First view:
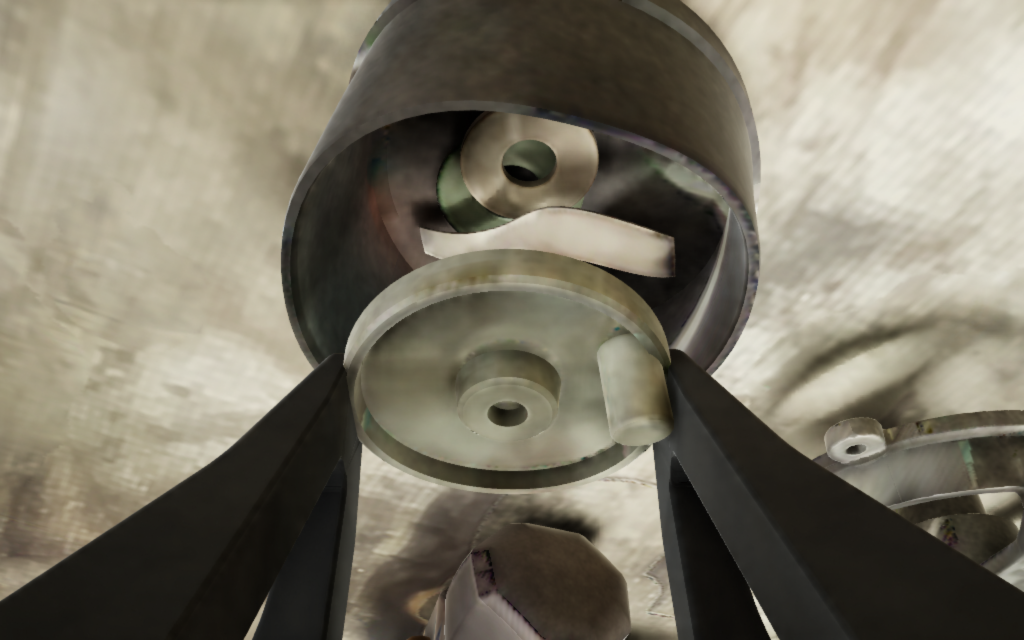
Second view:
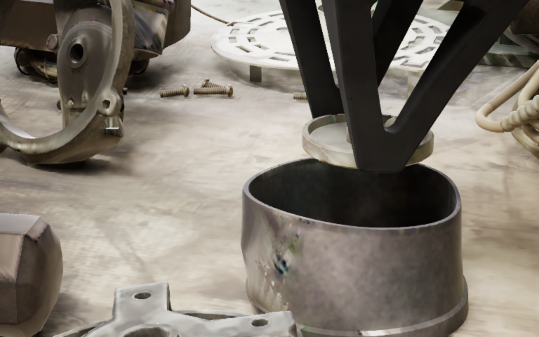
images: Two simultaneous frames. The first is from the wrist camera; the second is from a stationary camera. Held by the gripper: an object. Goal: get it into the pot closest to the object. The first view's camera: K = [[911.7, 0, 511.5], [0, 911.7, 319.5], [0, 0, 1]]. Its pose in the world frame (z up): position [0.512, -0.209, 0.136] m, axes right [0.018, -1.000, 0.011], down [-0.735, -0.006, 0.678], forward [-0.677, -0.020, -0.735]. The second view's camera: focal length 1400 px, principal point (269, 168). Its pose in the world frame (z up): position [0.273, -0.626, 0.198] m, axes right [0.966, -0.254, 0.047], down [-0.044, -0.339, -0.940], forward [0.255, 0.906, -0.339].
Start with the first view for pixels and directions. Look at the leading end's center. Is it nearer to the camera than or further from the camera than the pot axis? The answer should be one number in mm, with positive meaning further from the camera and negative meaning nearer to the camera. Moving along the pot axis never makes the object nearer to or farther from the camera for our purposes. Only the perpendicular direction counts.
-3
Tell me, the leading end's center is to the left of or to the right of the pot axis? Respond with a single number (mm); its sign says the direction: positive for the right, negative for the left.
0
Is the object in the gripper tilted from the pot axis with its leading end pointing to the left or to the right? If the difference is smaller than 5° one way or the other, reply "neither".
neither
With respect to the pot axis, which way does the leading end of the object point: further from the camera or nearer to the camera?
nearer
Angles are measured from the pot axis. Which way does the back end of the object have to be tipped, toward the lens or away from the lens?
Toward the lens
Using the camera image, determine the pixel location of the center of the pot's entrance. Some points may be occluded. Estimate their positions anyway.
(509, 316)
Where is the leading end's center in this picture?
(506, 369)
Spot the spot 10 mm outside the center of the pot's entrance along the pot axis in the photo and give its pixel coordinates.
(509, 364)
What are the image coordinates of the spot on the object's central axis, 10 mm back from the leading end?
(505, 426)
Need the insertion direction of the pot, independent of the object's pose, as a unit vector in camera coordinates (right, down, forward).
[-0.01, -0.68, 0.74]
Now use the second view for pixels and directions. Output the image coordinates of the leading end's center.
(365, 148)
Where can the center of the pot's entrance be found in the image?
(355, 188)
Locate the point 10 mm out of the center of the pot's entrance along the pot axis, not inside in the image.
(357, 160)
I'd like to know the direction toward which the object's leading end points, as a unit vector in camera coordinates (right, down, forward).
[-0.01, 0.94, 0.33]
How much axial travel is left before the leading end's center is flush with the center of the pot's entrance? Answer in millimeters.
14 mm
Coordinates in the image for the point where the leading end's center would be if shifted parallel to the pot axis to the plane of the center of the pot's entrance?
(362, 187)
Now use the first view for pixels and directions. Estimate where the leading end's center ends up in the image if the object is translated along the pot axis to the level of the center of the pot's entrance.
(506, 302)
